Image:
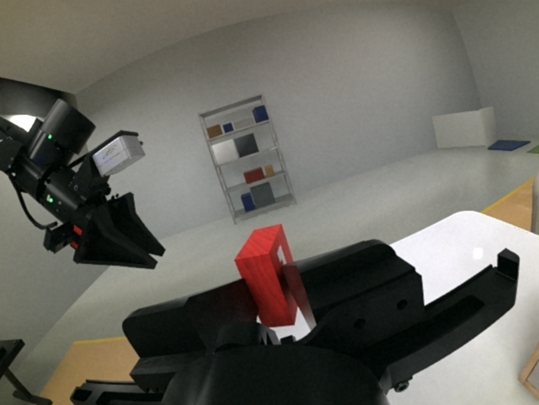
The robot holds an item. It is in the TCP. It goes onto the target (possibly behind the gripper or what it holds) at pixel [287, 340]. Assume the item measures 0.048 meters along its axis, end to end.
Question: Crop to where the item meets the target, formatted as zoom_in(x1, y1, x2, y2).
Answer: zoom_in(220, 230, 350, 360)
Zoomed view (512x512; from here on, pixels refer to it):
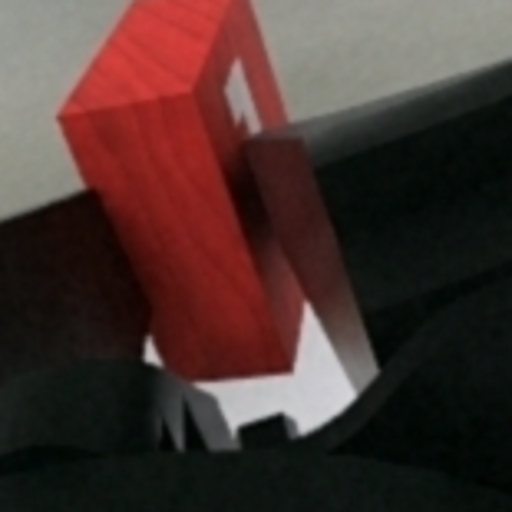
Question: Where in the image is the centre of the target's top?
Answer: (263, 433)
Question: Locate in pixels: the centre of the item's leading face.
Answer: (251, 297)
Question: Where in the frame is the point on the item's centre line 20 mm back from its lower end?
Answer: (215, 198)
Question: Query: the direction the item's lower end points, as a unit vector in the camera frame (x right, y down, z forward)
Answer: [0.30, 0.93, 0.21]
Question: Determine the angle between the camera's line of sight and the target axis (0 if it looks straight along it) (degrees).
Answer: 45
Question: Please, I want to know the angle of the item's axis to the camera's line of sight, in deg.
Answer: 54
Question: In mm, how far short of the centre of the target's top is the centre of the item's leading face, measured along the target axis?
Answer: 31.3 mm
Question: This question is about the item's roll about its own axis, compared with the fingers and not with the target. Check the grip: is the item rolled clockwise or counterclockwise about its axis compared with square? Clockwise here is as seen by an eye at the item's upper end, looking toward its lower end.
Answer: Clockwise
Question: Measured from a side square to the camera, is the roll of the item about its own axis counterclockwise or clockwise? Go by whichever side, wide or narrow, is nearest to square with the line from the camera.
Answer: Clockwise
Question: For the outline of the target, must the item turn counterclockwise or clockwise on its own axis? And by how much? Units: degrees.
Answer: 13° counterclockwise
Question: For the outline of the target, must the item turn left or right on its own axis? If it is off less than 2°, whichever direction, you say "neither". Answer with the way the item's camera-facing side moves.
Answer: Right
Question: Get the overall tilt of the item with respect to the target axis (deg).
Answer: 2
